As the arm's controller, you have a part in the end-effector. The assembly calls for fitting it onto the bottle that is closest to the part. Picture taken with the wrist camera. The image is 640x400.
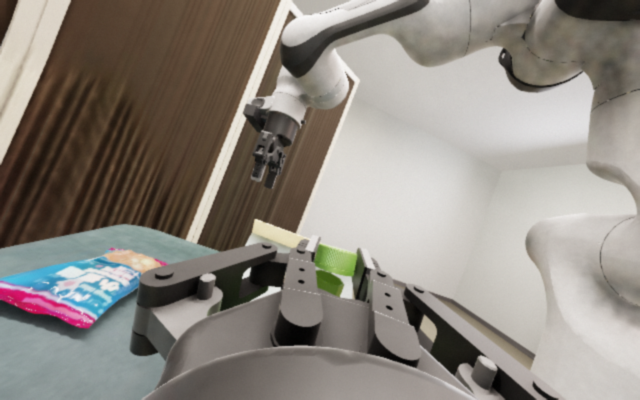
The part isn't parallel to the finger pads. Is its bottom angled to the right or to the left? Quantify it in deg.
0 degrees
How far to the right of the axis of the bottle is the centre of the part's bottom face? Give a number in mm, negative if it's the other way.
1
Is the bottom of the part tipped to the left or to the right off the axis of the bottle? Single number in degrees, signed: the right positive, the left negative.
8
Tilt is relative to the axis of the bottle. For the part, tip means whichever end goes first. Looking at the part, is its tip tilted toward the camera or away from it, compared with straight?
toward
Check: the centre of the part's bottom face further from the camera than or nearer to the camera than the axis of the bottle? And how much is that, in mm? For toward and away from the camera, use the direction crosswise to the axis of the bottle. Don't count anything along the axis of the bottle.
Can't tell exactly from this view: probably between 5 mm nearer and 5 mm further. I'd look again from closer, or from another side.
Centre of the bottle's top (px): [328, 277]
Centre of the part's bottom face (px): [333, 269]
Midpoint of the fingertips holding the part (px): [336, 257]
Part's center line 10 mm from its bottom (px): [336, 256]
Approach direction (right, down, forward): [-0.36, 0.93, -0.01]
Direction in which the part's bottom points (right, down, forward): [-0.26, 0.95, -0.17]
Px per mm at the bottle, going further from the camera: 0.4
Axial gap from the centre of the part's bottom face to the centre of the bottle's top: 7 mm
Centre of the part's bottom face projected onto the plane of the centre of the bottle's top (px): [329, 278]
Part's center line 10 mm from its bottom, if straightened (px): [338, 257]
